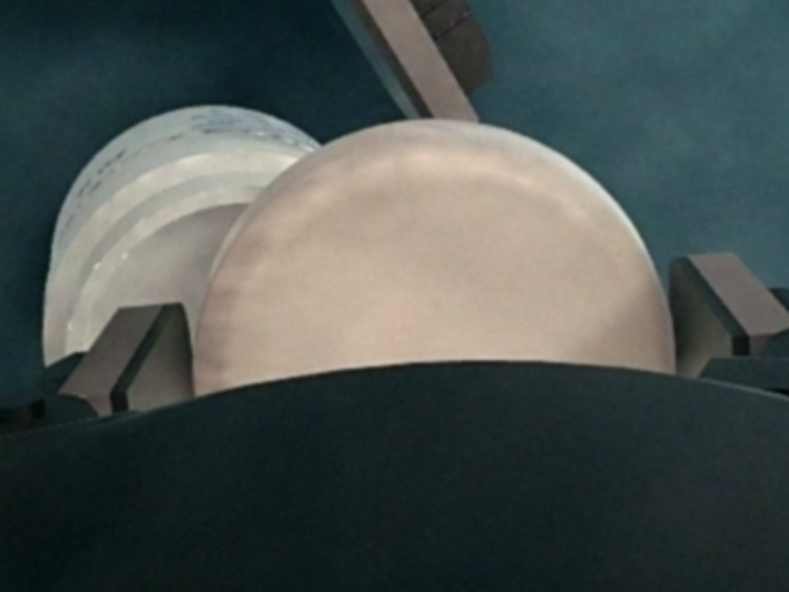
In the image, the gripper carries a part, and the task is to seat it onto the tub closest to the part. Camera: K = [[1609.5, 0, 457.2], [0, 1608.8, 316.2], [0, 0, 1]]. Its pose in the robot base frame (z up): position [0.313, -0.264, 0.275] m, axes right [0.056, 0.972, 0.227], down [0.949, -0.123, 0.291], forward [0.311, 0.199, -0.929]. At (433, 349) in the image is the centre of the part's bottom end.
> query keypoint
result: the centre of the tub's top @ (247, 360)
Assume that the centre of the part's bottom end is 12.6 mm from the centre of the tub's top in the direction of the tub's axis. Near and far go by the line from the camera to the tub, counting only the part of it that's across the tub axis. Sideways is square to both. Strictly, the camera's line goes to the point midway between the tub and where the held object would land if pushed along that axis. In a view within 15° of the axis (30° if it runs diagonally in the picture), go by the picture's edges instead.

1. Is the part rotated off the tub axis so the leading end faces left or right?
Right

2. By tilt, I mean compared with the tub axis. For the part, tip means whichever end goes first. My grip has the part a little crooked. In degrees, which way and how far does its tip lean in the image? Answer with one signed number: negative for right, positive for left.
-10°

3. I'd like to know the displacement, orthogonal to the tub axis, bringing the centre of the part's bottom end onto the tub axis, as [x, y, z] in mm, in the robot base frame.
[2.8, -21.0, 0.0]

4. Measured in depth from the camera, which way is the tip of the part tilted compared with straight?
Away from the camera

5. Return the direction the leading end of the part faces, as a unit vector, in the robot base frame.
[0.01, 0.18, -0.98]

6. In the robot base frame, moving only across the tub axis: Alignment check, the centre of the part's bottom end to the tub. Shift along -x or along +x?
+x

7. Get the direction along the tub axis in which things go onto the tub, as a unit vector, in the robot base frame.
[0.00, 0.00, -1.00]

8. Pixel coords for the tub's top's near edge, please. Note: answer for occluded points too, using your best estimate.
(165, 206)

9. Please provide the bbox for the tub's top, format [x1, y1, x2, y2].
[65, 187, 421, 523]

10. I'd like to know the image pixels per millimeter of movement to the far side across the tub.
7.6

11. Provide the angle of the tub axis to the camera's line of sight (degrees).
20

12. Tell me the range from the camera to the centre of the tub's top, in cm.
20.1 cm

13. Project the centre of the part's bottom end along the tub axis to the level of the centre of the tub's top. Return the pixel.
(412, 318)

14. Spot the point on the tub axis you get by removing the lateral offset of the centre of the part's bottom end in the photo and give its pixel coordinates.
(258, 395)
